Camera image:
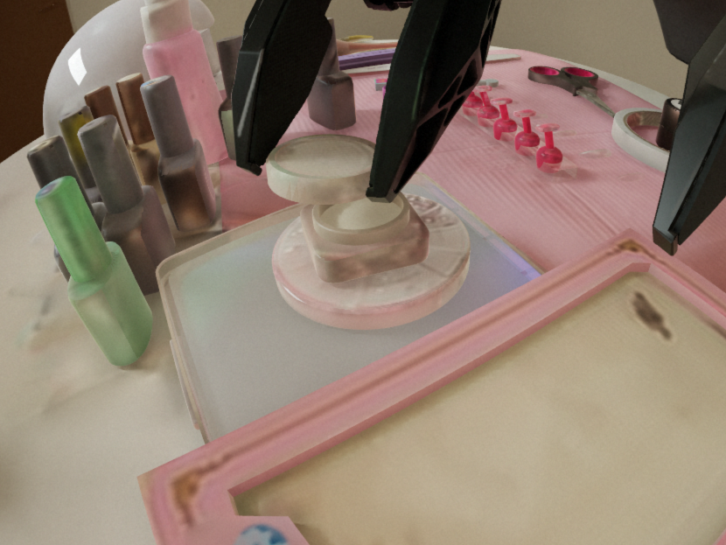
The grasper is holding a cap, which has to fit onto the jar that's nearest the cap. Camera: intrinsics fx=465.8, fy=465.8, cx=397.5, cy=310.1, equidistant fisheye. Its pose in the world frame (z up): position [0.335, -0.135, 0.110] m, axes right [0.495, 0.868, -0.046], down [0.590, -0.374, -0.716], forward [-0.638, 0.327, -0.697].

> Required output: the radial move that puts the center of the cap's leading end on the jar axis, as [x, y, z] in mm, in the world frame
[5.6, 6.1, 0.0]

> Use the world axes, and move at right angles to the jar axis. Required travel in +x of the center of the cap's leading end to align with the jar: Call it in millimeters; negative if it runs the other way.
5.6

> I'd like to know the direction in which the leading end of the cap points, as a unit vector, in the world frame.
[-0.04, -0.11, -0.99]

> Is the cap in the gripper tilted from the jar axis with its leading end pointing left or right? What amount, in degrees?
6° left

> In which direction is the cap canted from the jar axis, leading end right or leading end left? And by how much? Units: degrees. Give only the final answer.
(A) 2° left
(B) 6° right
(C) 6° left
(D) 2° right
C

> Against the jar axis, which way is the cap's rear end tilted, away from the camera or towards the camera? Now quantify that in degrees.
0°

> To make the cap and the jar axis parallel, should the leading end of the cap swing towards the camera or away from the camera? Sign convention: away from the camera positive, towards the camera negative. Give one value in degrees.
0

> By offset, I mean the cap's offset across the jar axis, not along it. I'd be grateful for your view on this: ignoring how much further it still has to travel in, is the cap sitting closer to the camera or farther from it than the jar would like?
farther
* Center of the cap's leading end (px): [326, 176]
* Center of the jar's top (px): [359, 206]
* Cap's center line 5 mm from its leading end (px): [326, 159]
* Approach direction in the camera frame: [0.05, 0.72, 0.70]
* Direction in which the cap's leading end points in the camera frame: [-0.07, 0.73, 0.68]
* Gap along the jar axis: 8.7 mm
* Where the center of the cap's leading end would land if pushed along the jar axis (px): [331, 204]
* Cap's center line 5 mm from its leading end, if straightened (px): [324, 159]
